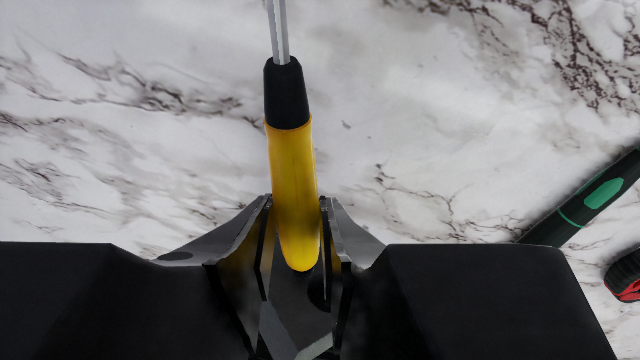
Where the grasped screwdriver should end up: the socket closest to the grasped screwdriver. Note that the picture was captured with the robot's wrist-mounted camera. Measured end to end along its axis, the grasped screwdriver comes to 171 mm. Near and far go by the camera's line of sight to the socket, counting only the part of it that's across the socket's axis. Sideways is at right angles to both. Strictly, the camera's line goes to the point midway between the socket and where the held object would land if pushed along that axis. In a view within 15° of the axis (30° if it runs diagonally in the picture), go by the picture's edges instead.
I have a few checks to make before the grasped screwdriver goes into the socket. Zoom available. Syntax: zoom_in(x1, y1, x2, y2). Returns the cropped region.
zoom_in(210, 170, 400, 360)
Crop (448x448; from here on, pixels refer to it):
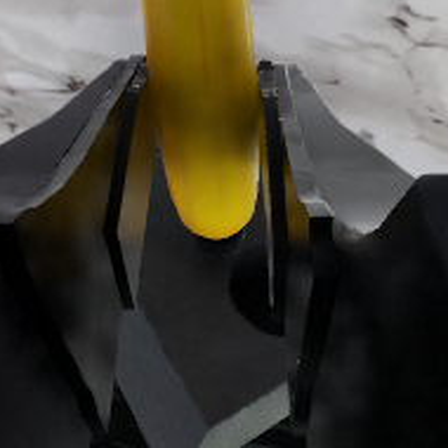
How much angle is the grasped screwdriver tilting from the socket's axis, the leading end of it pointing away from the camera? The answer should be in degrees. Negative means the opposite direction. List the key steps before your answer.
Leading end at [220, 241]
50 mm back along its center line: [206, 109]
If it were straight, that would be at [279, 106]
The difference has a component of 29.0 px towards the camera
At about 3.79 px/mm, that's 29.0 / 3.79 = 7.7 mm
Its back end leans asin(7.7 / 50) = 9° that way, so its leading end points away from the camera
Answer: +9
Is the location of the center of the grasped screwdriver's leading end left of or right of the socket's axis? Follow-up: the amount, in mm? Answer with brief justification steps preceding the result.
Leading end at [220, 241], socket at [276, 287]
Gap along the axis ≈ 3.2 mm
Pushed straight in, it lands at [217, 248]
Its miss has a component of 70.9 px left
Scale that way ≈ 4.21 px/mm
Offset = 70.9 / 4.21 = 16.8 mm
Answer: 16.8 mm left
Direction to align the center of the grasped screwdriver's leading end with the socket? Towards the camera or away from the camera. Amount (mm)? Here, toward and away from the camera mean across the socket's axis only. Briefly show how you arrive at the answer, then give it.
Leading end at [220, 241], socket at [276, 287]
Gap along the axis ≈ 3.2 mm
Pushed straight in, it lands at [217, 248]
Its miss has a component of 5.8 px away from the camera
Scale that way ≈ 3.65 px/mm
Offset = 5.8 / 3.65 = 1.6 mm
Answer: 1.6 mm towards
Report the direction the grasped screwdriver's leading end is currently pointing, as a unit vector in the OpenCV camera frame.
[0.02, 0.71, 0.70]
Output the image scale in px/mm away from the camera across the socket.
3.7
